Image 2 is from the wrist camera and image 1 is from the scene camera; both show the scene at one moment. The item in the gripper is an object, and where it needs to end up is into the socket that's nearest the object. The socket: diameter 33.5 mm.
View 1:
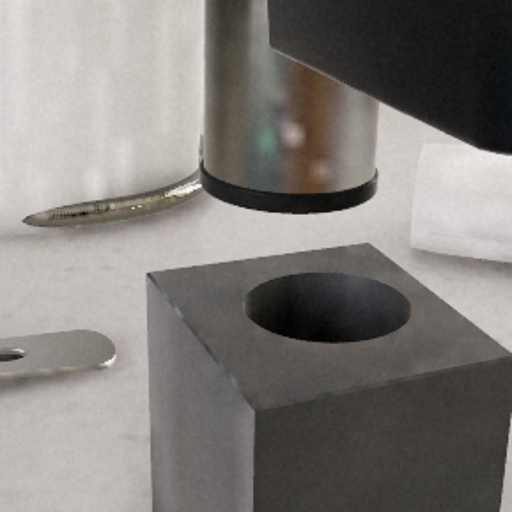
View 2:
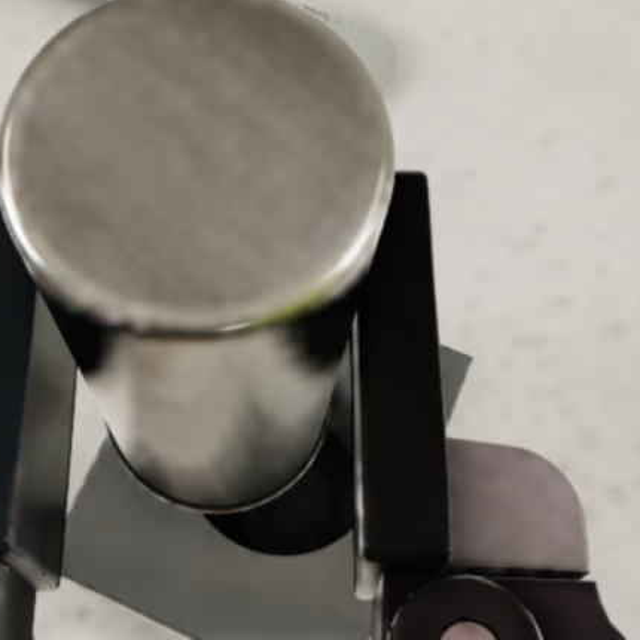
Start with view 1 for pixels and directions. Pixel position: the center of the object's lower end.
(289, 185)
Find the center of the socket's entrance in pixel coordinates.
(327, 305)
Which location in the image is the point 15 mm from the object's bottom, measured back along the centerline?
(292, 105)
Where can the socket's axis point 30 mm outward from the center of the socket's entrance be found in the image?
(334, 161)
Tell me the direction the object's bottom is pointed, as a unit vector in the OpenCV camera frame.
[-0.07, 0.92, 0.39]
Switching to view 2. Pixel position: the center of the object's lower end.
(216, 399)
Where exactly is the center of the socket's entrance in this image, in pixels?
(282, 451)
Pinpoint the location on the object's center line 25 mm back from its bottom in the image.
(212, 350)
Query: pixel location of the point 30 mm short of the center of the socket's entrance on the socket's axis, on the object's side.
(286, 408)
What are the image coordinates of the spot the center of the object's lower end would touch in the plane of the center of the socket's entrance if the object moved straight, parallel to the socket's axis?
(222, 439)
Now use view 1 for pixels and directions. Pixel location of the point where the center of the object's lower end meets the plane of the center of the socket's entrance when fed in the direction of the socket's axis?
(285, 317)
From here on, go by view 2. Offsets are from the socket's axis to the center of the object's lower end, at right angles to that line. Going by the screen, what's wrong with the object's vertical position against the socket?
It's high
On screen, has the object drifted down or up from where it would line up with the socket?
Up
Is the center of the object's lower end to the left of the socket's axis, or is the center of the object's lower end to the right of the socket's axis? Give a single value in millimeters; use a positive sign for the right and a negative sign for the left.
-10.1
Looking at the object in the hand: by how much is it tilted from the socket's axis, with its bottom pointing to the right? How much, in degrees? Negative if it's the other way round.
-1
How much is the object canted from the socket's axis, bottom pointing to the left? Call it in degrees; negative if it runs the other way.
1
